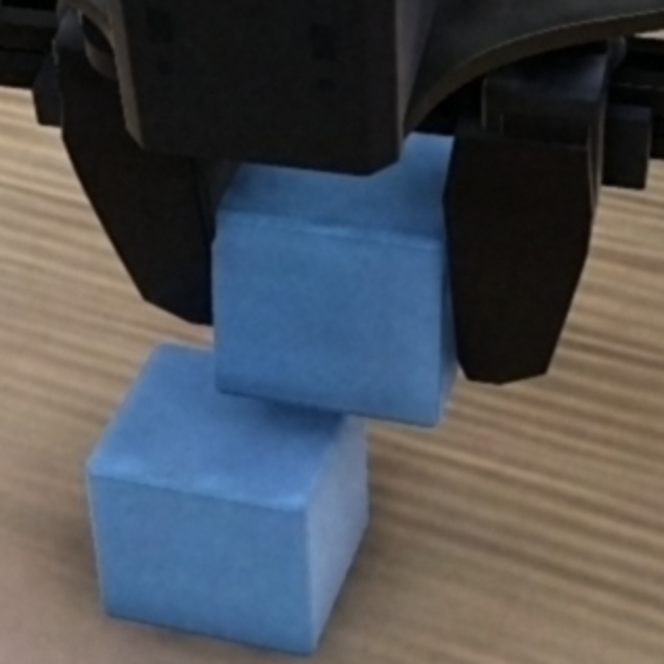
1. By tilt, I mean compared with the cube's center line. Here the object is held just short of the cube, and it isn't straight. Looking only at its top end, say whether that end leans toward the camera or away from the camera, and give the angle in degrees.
Away from the camera, 2.1°

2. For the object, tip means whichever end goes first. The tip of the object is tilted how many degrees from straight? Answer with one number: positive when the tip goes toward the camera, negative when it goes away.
+2.1°

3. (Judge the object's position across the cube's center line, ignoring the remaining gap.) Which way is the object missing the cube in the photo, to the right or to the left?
It's missing it to the right.

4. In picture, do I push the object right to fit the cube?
No

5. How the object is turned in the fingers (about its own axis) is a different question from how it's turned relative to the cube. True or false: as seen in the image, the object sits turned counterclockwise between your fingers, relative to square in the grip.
False

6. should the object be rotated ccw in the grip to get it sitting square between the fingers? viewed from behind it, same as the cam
yes

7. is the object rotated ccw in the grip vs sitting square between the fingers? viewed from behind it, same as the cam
no

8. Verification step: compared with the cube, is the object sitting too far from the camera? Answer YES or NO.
YES

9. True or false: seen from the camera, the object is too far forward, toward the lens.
False
